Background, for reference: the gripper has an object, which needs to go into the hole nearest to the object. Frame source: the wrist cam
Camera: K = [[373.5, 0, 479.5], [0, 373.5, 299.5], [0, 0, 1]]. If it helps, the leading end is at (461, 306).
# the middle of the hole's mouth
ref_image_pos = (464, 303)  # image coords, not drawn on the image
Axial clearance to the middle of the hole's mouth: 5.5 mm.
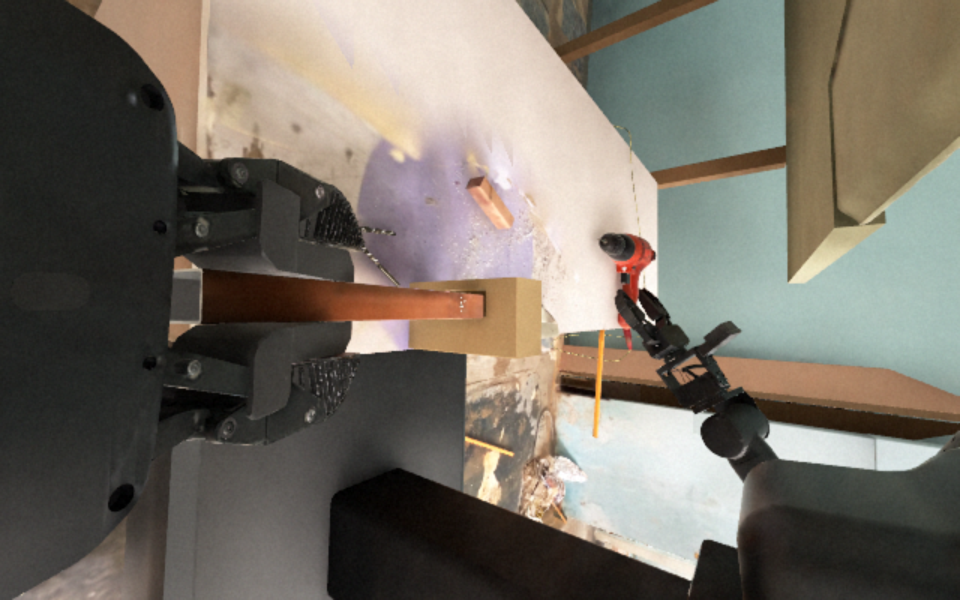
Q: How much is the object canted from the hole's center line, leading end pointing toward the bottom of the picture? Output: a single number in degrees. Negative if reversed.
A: 0
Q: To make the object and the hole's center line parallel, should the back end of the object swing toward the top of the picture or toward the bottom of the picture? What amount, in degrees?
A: 0°
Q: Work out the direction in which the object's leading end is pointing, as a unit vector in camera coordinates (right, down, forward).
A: [0.48, 0.03, 0.88]
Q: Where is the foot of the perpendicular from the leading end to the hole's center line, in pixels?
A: (459, 302)
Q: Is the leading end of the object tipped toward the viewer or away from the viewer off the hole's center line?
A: away
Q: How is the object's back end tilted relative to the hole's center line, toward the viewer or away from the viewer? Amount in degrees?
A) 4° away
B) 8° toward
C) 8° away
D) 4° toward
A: B
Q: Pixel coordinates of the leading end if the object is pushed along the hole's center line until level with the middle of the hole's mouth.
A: (465, 306)
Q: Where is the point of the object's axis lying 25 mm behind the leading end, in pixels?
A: (444, 306)
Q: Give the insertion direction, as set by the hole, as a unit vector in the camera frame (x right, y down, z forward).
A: [0.60, 0.03, 0.80]
